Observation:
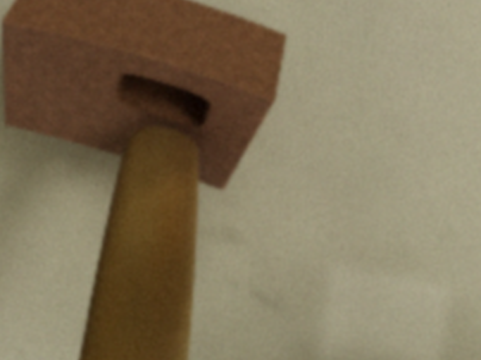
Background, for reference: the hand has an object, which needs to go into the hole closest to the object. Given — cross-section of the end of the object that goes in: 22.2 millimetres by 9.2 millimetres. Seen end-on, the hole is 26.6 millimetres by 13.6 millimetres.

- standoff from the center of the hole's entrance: 4 mm
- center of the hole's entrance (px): (161, 99)

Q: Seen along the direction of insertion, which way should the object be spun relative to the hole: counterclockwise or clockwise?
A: It should be spun clockwise.

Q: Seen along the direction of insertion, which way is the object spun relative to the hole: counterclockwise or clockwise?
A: It's spun counterclockwise.
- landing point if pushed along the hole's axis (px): (165, 130)

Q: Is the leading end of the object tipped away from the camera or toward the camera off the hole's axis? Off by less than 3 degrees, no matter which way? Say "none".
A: away

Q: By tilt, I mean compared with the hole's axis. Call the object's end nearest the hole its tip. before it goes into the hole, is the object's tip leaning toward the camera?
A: no

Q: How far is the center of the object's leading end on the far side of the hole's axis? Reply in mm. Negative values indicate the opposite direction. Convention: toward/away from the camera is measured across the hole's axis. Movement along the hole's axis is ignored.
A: 12

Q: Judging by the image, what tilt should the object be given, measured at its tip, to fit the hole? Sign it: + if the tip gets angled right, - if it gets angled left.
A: 7°

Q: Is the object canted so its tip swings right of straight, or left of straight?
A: Left
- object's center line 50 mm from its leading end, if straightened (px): (118, 278)

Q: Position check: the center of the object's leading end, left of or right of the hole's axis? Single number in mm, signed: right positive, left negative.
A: 4

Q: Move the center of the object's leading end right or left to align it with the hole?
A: left
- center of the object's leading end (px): (162, 138)
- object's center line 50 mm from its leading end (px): (146, 269)
